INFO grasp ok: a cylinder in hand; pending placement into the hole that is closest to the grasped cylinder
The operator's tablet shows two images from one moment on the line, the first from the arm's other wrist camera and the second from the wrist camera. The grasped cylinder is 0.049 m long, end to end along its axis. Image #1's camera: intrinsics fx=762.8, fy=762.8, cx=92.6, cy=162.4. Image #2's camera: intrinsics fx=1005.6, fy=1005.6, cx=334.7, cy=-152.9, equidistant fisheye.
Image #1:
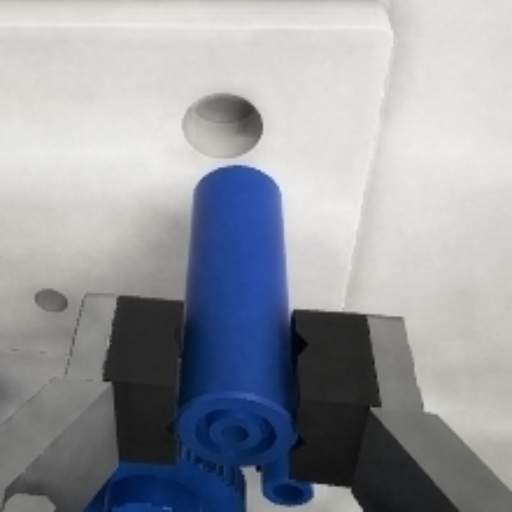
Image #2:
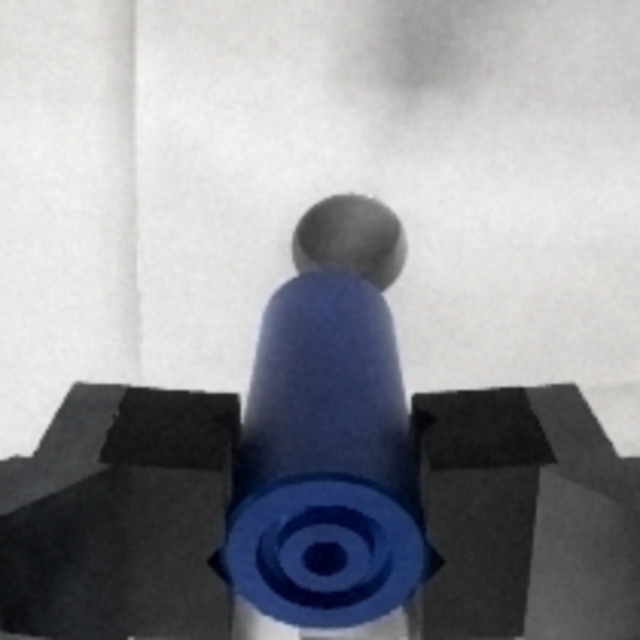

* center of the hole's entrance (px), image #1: [222, 127]
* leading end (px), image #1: [236, 199]
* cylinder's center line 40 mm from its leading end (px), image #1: [235, 376]
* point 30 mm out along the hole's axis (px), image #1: [217, 222]
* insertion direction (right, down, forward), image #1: [0.16, -0.61, 0.78]
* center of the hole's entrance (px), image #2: [349, 248]
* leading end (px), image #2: [327, 328]
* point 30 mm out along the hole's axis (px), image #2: [356, 319]
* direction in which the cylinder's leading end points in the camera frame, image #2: [0.00, 0.09, 1.00]
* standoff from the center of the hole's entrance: 26.4 mm
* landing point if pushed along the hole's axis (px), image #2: [326, 265]
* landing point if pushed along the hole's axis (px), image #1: [238, 118]
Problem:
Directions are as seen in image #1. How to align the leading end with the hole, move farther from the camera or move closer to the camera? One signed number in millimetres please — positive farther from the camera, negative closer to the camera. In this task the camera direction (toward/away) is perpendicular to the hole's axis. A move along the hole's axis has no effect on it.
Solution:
2.6
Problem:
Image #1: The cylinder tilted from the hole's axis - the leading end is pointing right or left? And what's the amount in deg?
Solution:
0°
